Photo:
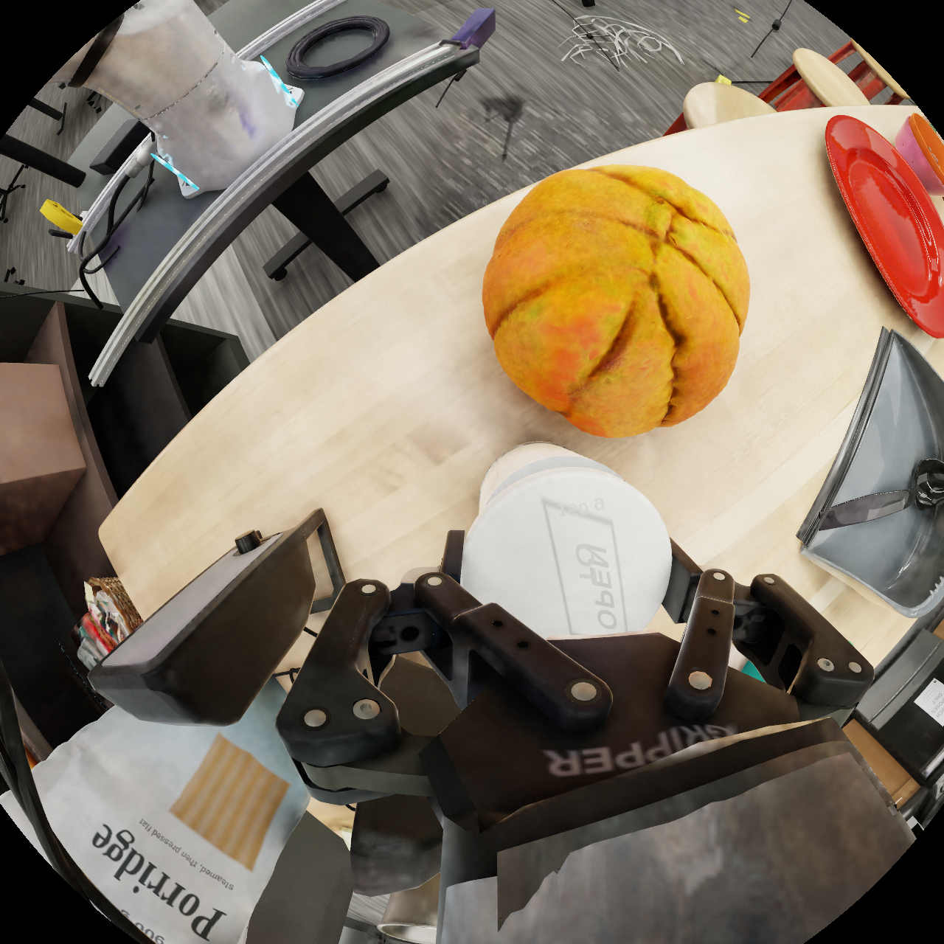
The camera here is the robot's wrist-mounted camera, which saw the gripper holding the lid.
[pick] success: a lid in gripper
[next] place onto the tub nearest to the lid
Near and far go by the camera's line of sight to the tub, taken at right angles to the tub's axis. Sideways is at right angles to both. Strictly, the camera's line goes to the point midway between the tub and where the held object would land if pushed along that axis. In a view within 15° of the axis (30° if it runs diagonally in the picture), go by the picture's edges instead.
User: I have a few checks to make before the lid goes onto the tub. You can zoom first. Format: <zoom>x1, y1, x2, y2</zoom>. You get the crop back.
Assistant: <zoom>350, 370, 710, 730</zoom>
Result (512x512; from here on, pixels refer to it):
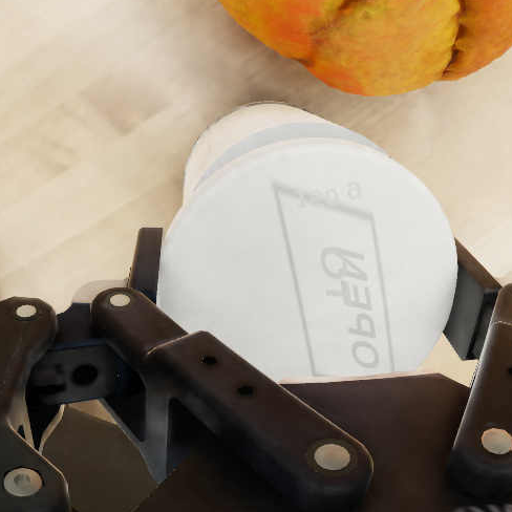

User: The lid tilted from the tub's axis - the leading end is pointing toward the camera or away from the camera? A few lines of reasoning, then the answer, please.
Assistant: If it were straight, the lid would be seen about 24° from end-on
It's seen about 27° from end-on
Its tail end leans 27 - 24 = 3° away from the camera, so its leading end points toward the camera
Final answer: Toward

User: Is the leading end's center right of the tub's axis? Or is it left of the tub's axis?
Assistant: Left

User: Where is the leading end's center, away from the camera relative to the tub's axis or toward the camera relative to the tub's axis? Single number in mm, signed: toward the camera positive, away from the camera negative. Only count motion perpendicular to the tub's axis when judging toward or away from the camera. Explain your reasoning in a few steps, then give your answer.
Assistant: Leading end at (307, 286), tub at (303, 246)
Gap along the axis ≈ 20.5 mm
Pushed straight on, it lands at (295, 261)
Its miss has a component of 9.1 px away from the camera
Scale that way ≈ 3.13 px/mm
Offset = 9.1 / 3.13 = 2.9 mm
Final answer: -2.9

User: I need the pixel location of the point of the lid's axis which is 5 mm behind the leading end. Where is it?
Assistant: (311, 294)

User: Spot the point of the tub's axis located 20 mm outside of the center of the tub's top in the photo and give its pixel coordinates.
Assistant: (317, 269)

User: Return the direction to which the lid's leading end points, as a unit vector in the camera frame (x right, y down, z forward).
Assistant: [0.03, -0.17, 0.98]
